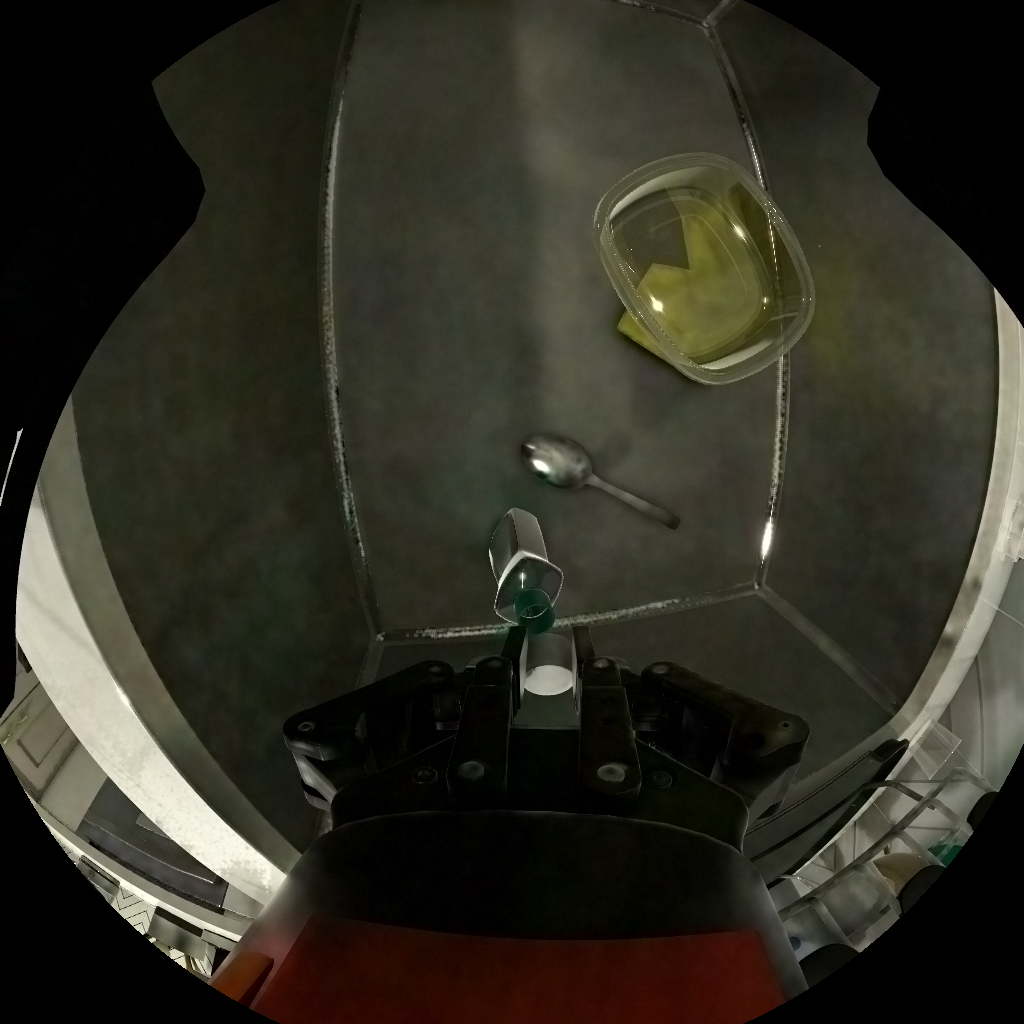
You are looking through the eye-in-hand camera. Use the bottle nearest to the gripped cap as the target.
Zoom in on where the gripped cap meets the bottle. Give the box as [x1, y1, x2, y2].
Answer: [450, 560, 620, 730]
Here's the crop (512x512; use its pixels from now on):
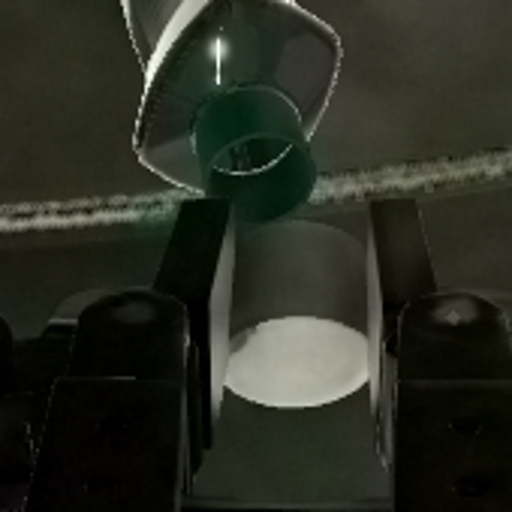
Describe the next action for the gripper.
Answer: Swing the gripped cap's rear end 11 deg right and 9 deg toward the camera, pivoting on its leading end. Shift the gripped cap 1 mm left and 4 mm away from the camera. Then slide it straight on.
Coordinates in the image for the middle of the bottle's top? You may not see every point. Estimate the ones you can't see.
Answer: [260, 180]
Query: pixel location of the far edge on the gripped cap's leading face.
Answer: [308, 315]
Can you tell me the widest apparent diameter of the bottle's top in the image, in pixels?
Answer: 114 px
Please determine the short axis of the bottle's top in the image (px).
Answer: 91 px
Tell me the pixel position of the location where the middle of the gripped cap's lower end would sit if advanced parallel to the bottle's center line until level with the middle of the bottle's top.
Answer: [260, 160]
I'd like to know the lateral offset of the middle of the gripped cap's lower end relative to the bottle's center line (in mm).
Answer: 4 mm
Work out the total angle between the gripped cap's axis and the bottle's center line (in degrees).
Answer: 14 deg
